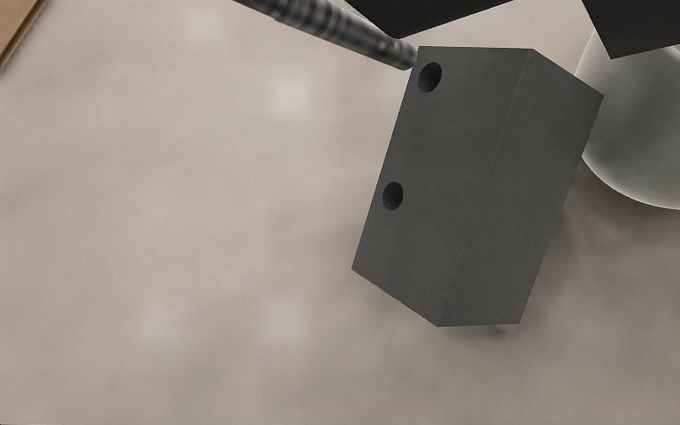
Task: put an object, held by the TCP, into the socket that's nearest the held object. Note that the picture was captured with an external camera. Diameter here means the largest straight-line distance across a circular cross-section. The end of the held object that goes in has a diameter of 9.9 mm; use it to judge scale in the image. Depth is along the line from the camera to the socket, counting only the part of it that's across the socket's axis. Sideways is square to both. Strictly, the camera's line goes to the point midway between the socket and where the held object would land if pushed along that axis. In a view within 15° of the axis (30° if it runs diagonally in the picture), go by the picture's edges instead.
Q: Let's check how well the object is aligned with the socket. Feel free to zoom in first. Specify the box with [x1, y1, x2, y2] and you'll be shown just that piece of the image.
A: [300, 0, 490, 190]
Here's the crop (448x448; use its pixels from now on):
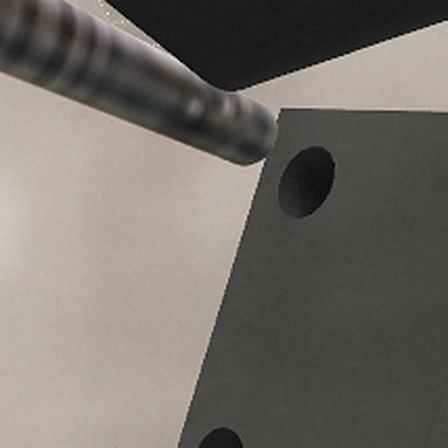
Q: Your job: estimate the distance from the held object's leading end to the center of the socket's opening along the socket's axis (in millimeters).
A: 11.4
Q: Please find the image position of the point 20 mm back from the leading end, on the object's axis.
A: (147, 88)
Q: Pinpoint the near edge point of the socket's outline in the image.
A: (329, 193)
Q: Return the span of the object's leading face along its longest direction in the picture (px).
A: 66
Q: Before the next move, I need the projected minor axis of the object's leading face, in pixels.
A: 38
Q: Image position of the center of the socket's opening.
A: (305, 182)
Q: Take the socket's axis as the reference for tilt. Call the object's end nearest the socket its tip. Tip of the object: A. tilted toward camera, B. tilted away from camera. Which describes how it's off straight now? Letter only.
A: A
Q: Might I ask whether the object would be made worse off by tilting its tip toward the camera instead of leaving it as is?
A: Yes
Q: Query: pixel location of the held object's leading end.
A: (259, 139)
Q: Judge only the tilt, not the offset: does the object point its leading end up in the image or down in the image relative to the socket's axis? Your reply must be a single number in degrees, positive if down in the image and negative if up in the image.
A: -0.9
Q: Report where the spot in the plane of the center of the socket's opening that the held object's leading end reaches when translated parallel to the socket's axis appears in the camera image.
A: (313, 165)
